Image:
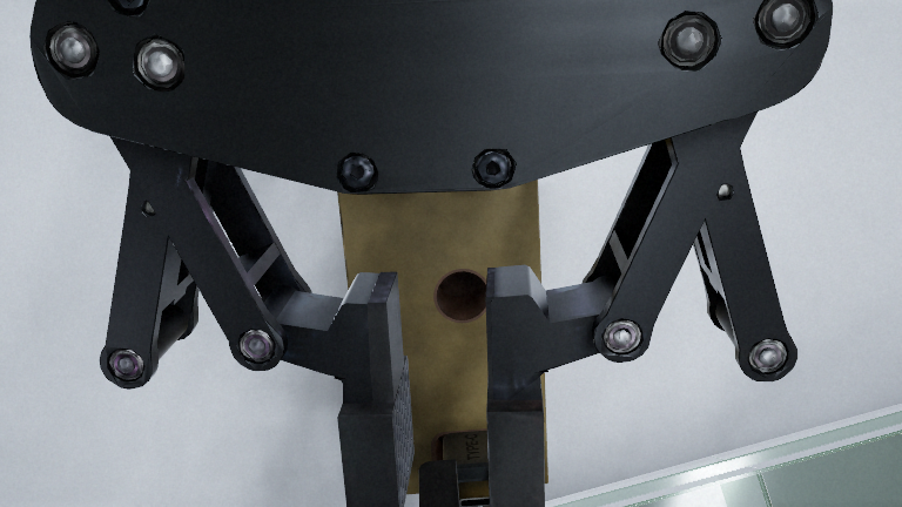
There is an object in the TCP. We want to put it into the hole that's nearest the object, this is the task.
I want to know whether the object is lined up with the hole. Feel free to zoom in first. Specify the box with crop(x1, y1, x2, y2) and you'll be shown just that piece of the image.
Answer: crop(370, 327, 550, 507)
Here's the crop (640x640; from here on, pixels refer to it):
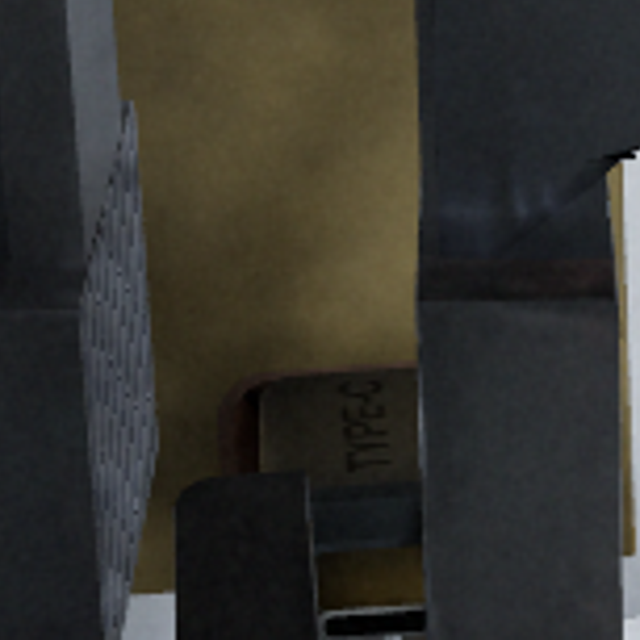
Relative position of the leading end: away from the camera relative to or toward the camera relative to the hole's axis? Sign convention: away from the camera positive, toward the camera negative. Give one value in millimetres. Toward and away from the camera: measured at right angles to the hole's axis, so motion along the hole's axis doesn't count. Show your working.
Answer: Leading end at (361, 421), hole at (366, 450)
Gap along the axis ≈ 1.6 mm
Pushed straight in, it lands at (359, 408)
Its miss has a component of 42.6 px toward the camera
Scale that way ≈ 13.29 px/mm
Offset = 42.6 / 13.29 = 3.2 mm
Answer: -3.2
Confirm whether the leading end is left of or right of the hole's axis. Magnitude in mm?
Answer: Left, 0.2 mm
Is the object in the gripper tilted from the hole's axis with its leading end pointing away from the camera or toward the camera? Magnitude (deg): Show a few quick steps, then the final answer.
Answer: Leading end at (361, 421)
20 mm back along its center line: (378, 572)
If it were straight, that would be at (381, 598)
The difference has a component of 25.7 px toward the camera
At about 14.71 px/mm, that's 25.7 / 14.71 = 1.7 mm
Its tail end leans asin(1.7 / 20) = 5° that way, so its leading end points away from the camera
Answer: Away, 5°
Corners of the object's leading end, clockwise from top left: (256, 377), (458, 362), (464, 464), (264, 478)
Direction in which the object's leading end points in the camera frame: [-0.03, -0.21, 0.98]
